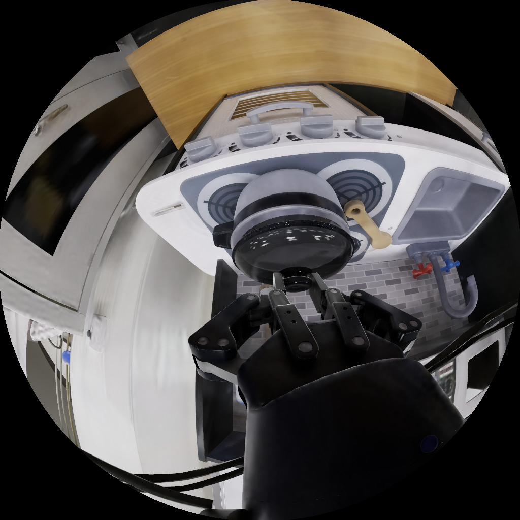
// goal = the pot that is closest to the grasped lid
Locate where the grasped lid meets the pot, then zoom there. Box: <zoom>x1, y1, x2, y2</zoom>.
<zoom>180, 150, 430, 400</zoom>
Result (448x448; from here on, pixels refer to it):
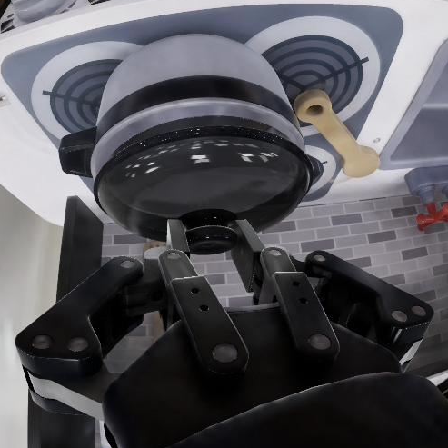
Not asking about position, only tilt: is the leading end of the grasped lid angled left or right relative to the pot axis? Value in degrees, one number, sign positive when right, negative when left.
0
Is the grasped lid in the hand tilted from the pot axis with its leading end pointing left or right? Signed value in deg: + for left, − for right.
0
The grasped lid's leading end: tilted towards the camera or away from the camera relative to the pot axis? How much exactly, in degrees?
0°
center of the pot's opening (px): (199, 176)
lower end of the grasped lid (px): (203, 180)
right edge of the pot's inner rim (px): (298, 168)
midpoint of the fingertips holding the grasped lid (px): (205, 236)
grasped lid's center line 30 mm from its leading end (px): (207, 230)
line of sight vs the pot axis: 60°
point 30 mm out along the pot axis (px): (203, 224)
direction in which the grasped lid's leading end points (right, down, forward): [0.01, -0.89, 0.45]
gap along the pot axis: 5.0 mm
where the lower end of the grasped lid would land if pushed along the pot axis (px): (202, 172)
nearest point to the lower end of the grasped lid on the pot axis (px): (200, 183)
